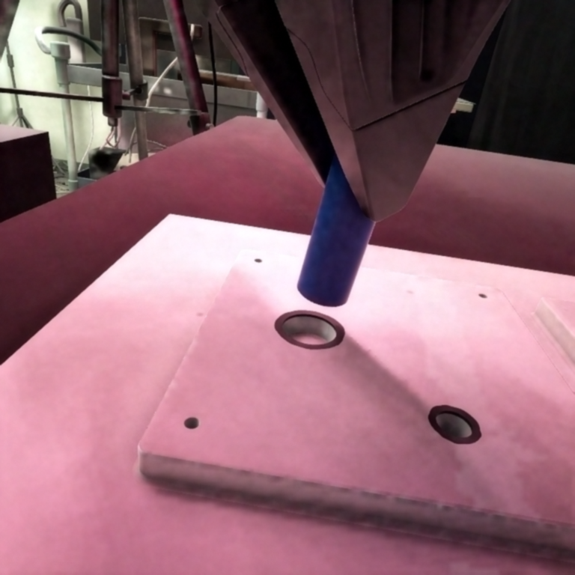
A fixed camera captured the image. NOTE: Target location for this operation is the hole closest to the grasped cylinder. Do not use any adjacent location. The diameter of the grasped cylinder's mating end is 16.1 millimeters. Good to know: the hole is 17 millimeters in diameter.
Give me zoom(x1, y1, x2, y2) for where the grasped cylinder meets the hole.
zoom(160, 180, 380, 400)
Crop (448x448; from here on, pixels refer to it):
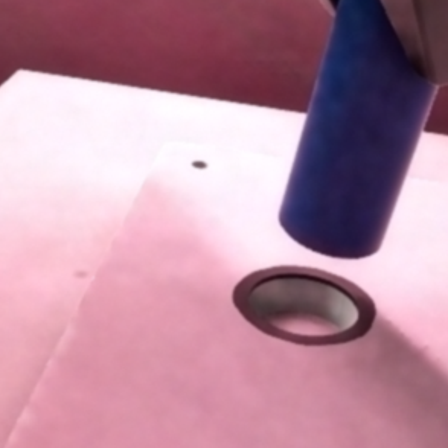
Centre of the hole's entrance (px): (304, 302)
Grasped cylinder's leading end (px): (329, 230)
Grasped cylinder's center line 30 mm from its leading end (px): (390, 41)
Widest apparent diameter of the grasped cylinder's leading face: 108 px
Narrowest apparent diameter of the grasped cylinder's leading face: 52 px
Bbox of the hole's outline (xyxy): [248, 273, 359, 335]
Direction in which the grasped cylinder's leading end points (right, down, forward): [-0.23, 0.84, 0.49]
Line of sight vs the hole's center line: 57.6 degrees
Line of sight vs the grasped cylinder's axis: 61.4 degrees
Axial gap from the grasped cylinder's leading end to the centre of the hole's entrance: 12 mm
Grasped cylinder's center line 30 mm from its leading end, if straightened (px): (364, 34)
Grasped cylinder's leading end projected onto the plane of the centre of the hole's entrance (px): (317, 298)
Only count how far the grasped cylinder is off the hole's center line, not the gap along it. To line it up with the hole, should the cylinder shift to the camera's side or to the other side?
the camera's side
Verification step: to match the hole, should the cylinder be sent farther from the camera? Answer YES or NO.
NO
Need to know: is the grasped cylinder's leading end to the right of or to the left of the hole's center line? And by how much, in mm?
Right, 2 mm
